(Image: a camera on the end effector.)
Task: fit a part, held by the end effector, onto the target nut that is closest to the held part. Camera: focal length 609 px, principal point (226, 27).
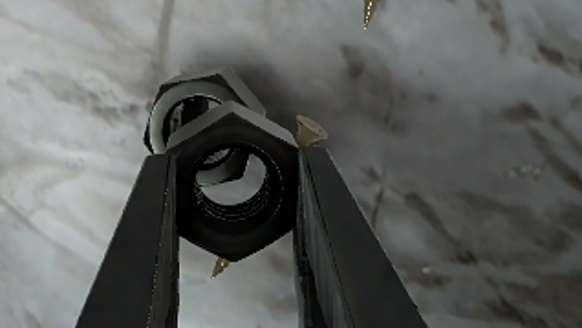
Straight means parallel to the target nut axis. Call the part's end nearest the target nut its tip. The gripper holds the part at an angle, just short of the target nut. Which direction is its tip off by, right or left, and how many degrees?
Left, 10 degrees
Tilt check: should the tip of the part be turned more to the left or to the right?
right
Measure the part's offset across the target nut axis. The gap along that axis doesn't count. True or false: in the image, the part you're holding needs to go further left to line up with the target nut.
True
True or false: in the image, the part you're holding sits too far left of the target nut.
False
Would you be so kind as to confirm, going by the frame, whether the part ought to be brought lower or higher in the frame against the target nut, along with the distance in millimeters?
Higher, 3.1 mm
